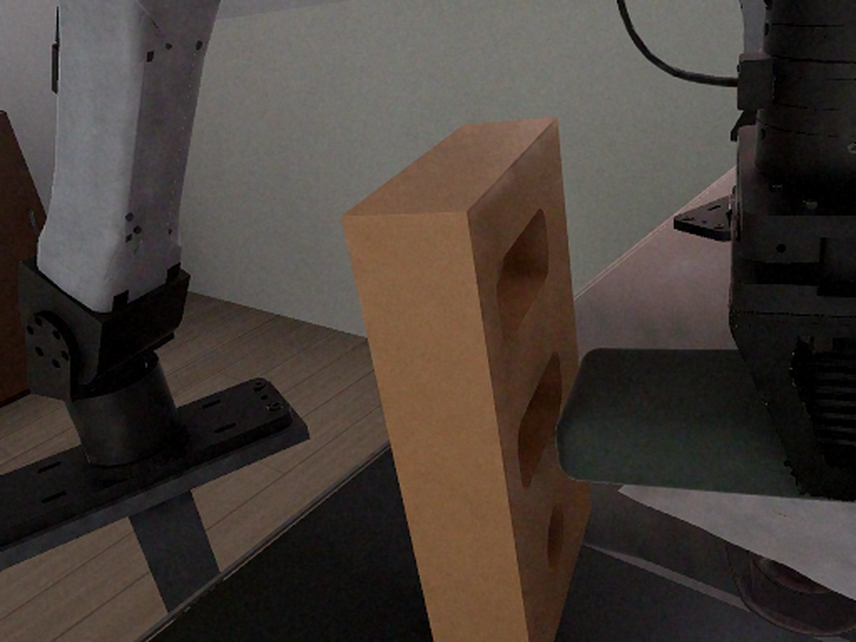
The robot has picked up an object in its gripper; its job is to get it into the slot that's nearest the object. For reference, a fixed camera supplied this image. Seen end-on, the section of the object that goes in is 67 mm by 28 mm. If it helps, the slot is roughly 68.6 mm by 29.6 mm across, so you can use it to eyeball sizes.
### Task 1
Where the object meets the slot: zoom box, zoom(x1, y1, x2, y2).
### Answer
zoom(336, 122, 856, 642)
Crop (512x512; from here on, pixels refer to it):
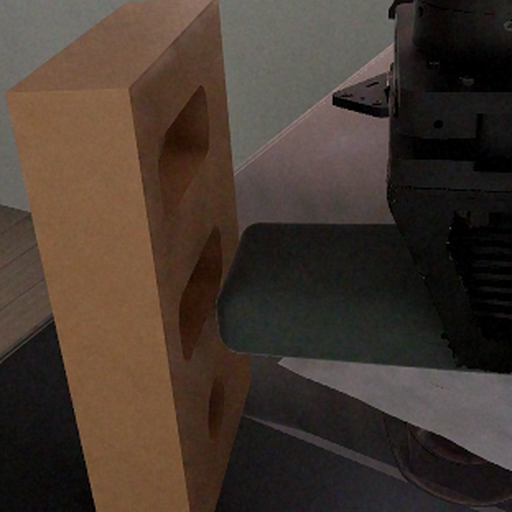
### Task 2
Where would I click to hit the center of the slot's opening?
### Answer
(202,288)
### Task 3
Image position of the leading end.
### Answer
(230,282)
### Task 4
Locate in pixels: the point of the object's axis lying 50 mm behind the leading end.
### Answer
(360,288)
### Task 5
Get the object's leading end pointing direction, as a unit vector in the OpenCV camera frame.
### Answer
[-0.92, 0.00, 0.40]
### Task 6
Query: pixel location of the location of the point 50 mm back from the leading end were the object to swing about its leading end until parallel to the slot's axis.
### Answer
(360,291)
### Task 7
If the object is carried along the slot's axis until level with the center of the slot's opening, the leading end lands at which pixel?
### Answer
(206,281)
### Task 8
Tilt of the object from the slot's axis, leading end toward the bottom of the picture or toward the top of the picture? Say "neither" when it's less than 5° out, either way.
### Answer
neither
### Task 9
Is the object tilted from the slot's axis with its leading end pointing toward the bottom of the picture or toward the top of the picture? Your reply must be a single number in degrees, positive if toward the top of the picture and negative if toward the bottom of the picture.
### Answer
-1
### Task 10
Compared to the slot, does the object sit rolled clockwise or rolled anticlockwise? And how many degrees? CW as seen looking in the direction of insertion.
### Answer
clockwise, 1°
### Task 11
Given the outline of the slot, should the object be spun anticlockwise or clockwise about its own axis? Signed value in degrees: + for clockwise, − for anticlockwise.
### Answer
-1
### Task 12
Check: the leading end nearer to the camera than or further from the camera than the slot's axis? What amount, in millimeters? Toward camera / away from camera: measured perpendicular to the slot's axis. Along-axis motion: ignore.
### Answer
Unclear from this view: somewhere between 0 mm and 11 mm further. A closer look or another angle would help.
